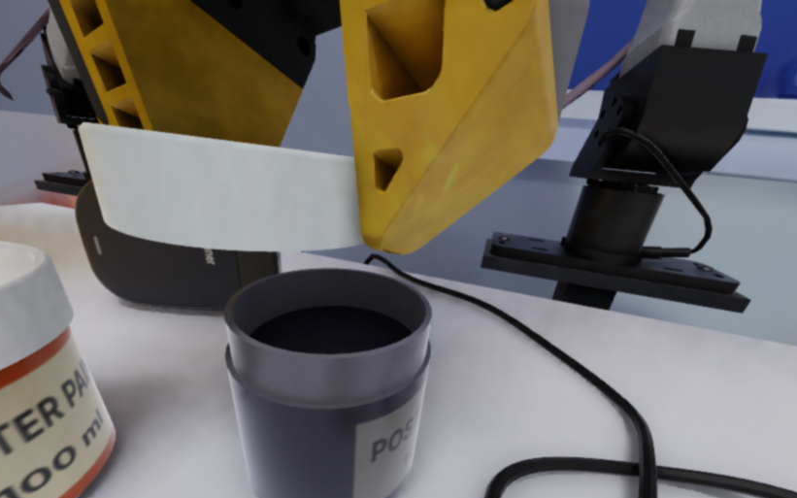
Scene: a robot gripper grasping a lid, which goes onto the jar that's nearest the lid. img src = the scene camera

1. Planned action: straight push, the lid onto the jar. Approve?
Not yet. Shift the lid 14.6 mm right and 6.6 mm closer to the camera. Then guide it straight on.
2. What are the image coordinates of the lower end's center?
[266, 220]
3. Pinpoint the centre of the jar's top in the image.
[334, 300]
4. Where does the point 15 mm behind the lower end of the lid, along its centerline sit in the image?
[260, 146]
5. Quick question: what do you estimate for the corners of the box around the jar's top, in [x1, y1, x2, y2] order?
[224, 268, 431, 357]
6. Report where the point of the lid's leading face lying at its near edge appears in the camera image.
[251, 253]
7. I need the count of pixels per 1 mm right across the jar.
4.1
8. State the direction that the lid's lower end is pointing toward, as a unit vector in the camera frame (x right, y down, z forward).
[-0.11, 0.90, 0.42]
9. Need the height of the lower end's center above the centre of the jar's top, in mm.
17.7 mm
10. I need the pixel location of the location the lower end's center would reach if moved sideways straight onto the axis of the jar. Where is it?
[334, 229]
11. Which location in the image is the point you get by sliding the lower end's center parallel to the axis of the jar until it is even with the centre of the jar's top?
[272, 291]
